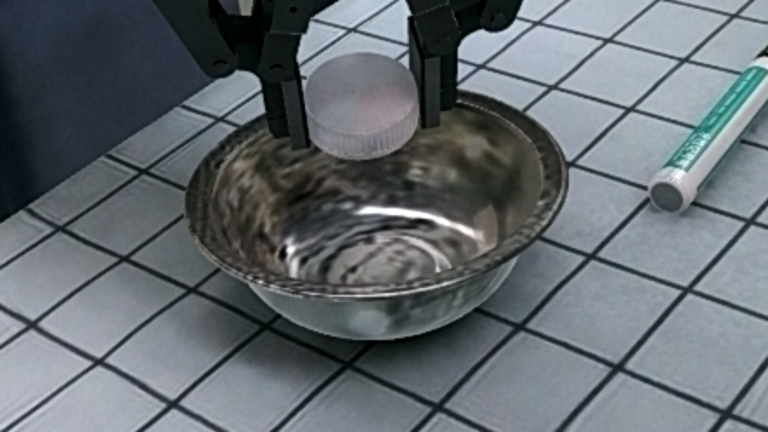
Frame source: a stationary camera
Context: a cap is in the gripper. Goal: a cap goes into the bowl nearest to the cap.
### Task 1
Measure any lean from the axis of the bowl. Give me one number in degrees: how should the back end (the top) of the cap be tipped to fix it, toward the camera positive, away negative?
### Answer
-13°
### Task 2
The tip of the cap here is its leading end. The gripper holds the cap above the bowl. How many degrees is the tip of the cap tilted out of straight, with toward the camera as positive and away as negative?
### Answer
-13°
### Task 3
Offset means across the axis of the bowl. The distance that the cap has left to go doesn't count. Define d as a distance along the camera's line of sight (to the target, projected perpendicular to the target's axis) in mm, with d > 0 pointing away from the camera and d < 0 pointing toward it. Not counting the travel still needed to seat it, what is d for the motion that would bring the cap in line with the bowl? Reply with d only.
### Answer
-17.9
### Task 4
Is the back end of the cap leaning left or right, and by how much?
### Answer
Right, 2°
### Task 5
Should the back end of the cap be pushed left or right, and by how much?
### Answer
Left, 2°
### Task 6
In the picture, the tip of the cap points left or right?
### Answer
left
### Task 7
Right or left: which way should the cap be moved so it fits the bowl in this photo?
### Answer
right
